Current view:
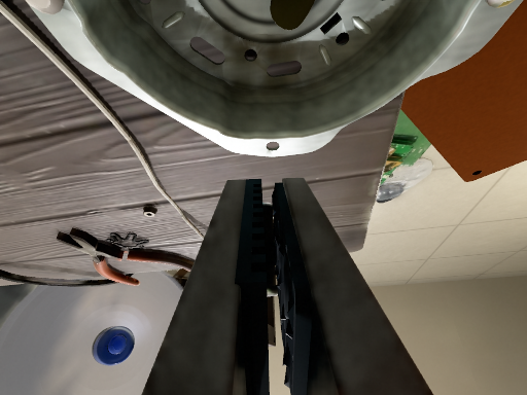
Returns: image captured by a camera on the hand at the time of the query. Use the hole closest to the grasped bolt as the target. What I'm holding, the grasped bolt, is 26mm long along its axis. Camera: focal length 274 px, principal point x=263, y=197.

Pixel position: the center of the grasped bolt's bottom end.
x=265, y=203
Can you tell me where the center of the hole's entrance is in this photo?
x=272, y=146
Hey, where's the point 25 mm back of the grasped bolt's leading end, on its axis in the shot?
x=268, y=291
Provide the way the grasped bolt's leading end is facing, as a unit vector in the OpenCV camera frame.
[-0.03, -0.96, 0.28]
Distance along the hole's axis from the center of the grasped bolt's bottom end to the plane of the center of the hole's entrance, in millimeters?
22.2 mm
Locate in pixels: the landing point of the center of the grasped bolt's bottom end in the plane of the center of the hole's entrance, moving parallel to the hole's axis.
x=263, y=147
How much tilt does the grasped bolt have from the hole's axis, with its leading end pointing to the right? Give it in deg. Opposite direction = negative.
0.3
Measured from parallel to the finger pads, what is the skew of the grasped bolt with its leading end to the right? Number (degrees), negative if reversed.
0.0
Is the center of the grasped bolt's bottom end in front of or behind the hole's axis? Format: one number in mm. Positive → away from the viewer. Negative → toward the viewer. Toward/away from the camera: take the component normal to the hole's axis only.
0.5
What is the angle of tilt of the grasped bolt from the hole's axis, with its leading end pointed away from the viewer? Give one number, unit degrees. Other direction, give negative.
-15.5
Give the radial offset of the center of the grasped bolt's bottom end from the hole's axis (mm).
3.2 mm
